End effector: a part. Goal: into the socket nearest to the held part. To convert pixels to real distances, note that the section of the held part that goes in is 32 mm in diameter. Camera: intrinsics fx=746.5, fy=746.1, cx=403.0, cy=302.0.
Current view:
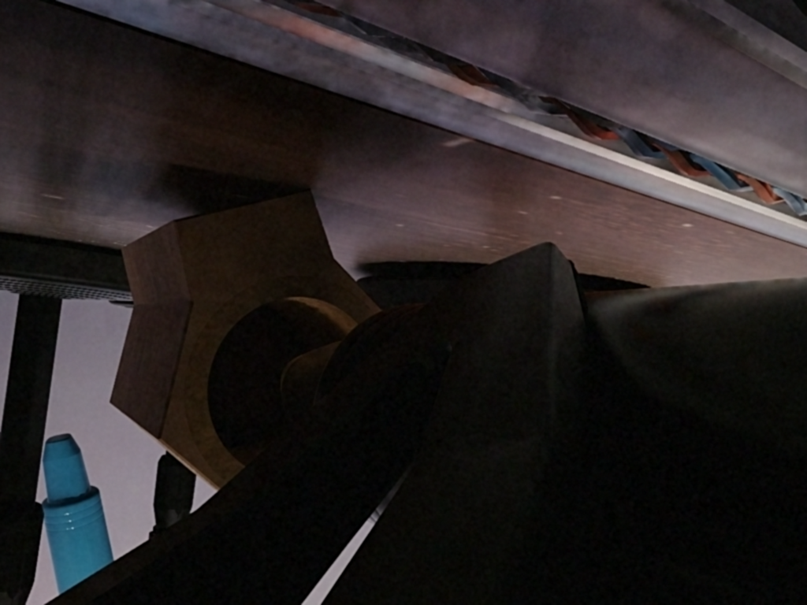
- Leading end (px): x=316, y=395
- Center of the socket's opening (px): x=298, y=387
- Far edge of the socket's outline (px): x=377, y=407
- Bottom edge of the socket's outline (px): x=274, y=478
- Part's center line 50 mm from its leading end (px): x=467, y=426
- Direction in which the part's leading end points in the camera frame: [-0.49, 0.03, 0.87]
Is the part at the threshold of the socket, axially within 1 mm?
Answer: No
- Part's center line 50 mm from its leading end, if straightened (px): x=464, y=431
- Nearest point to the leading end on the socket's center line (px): x=304, y=389
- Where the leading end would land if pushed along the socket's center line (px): x=310, y=393
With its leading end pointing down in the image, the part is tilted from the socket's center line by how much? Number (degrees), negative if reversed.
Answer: +1
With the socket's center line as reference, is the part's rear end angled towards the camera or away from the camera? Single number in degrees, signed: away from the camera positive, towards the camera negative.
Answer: 0
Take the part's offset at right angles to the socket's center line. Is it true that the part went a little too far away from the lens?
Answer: Yes
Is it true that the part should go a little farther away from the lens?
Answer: No
